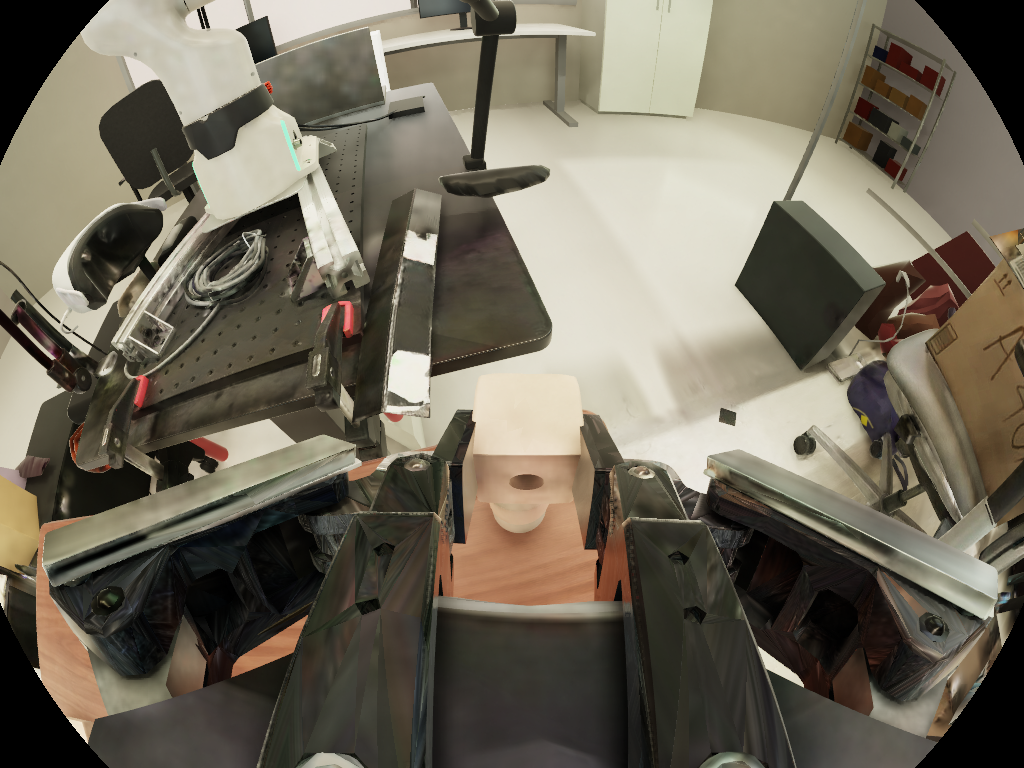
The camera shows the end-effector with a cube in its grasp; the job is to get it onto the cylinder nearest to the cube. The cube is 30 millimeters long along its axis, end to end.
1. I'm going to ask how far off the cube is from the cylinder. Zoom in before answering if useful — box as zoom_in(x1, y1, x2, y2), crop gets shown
zoom_in(430, 360, 630, 560)
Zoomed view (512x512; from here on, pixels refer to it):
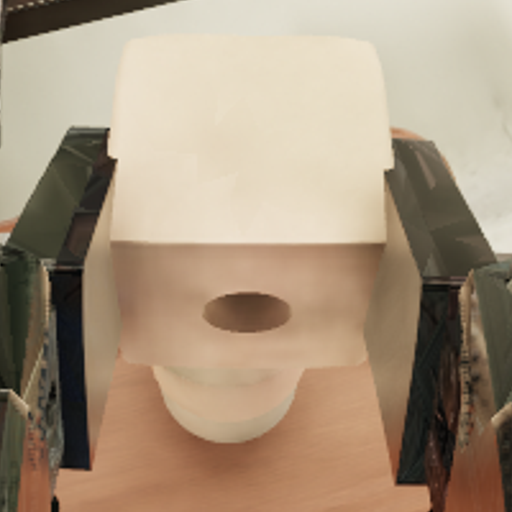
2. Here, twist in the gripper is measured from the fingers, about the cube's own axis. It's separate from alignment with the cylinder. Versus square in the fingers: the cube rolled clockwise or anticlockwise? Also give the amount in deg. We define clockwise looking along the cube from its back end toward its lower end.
1° anticlockwise
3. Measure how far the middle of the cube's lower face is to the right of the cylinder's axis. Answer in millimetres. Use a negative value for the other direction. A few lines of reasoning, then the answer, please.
Lower end at [245, 271], cylinder at [225, 296]
Gap along the axis ≈ 25.0 mm
Pushed straight on, it lands at [244, 327]
Its miss has a component of 18.4 px to the right
Scale that way ≈ 6.54 px/mm
Offset = 18.4 / 6.54 = 2.8 mm
=> 2.8
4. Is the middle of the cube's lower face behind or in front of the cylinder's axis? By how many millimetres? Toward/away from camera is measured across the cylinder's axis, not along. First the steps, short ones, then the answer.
Lower end at [245, 271], cylinder at [225, 296]
Gap along the axis ≈ 25.0 mm
Pushed straight on, it lands at [244, 327]
Its miss has a component of 31.5 px toward the viewer
Scale that way ≈ 6.16 px/mm
Offset = 31.5 / 6.16 = 5.1 mm
=> 5.1 mm in front
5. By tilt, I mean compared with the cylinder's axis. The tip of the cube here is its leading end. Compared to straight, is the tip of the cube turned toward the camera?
Yes
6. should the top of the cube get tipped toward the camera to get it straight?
yes
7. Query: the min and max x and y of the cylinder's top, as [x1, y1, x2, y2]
[131, 211, 319, 388]
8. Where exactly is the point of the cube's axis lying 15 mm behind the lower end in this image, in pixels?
[247, 208]
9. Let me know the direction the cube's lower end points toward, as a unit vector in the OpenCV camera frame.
[0.01, 0.67, 0.75]
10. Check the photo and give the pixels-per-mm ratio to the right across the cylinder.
6.5
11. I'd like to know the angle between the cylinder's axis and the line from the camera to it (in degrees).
19
